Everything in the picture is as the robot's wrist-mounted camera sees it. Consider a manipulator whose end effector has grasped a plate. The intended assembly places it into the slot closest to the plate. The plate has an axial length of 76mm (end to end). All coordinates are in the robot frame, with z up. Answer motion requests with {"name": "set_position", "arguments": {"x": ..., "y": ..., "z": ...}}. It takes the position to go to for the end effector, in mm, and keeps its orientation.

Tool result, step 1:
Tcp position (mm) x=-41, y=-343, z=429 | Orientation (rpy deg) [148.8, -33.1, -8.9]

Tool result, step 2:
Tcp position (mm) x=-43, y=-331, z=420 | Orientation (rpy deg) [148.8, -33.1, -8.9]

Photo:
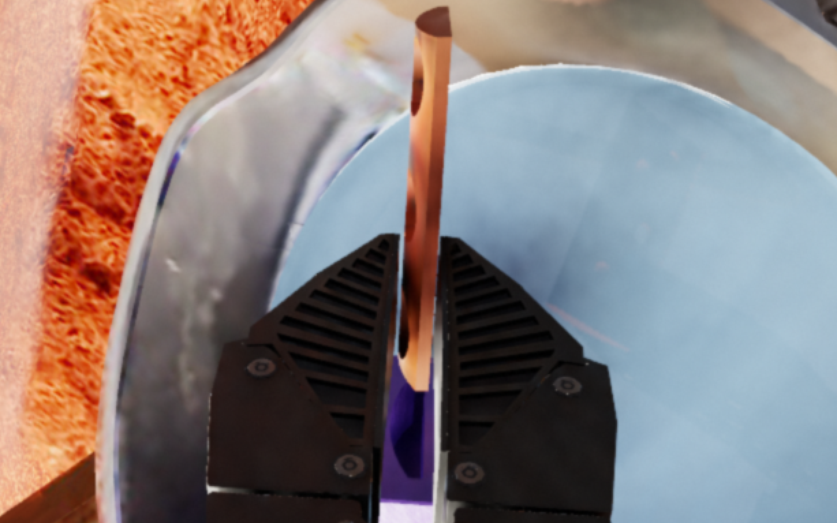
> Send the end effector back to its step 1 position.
{"name": "set_position", "arguments": {"x": -41, "y": -343, "z": 429}}
